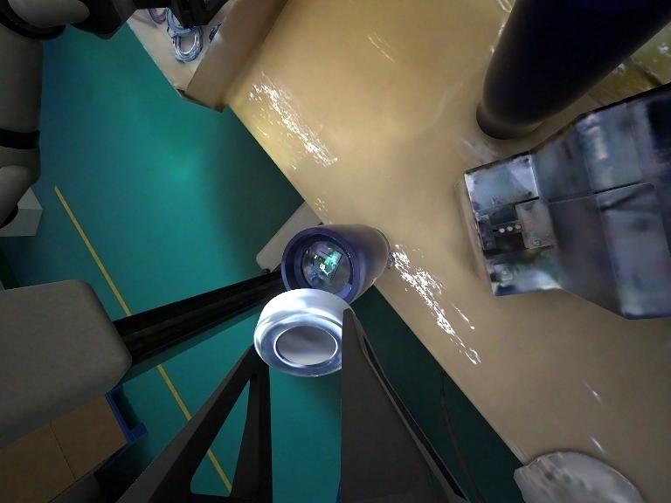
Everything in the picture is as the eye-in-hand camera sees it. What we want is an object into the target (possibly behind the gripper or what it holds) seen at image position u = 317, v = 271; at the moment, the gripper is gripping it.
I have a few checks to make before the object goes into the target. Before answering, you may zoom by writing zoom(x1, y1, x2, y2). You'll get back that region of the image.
zoom(250, 200, 460, 410)
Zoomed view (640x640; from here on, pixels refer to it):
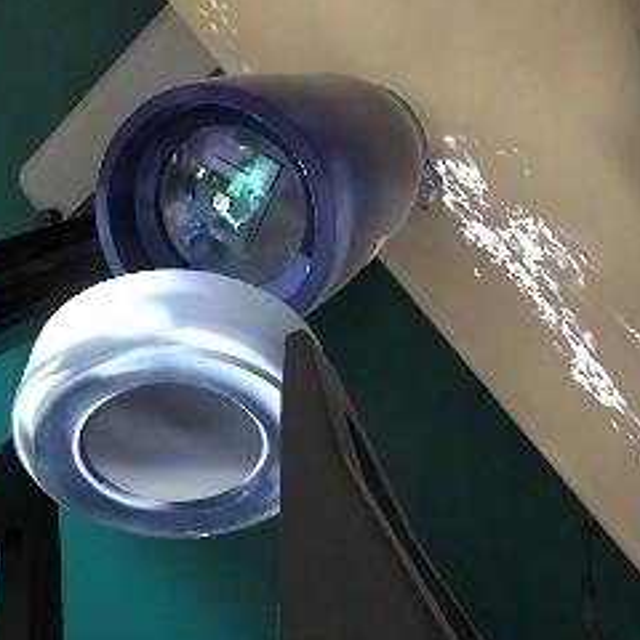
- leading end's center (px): (180, 385)
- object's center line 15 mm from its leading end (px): (173, 449)
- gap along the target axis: 43.3 mm
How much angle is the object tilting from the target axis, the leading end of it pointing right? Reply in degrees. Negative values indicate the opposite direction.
-21.4
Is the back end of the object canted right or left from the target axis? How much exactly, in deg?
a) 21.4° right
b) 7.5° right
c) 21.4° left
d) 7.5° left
a
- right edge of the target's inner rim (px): (316, 227)
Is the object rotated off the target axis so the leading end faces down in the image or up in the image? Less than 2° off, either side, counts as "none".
up
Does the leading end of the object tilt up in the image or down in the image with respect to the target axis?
up
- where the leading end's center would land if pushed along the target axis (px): (260, 314)
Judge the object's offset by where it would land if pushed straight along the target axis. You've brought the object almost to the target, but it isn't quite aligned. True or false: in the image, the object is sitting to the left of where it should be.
False
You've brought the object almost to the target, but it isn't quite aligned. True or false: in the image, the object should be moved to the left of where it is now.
True
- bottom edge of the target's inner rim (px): (206, 329)
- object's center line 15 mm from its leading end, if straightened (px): (140, 420)
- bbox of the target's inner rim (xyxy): [108, 103, 316, 329]
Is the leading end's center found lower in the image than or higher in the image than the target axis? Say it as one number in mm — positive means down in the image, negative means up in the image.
+24.9
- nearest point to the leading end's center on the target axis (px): (110, 258)
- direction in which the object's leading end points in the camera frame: [-0.02, -0.49, 0.87]
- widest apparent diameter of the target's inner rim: 231 px
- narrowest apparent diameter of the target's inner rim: 202 px
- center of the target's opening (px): (205, 217)
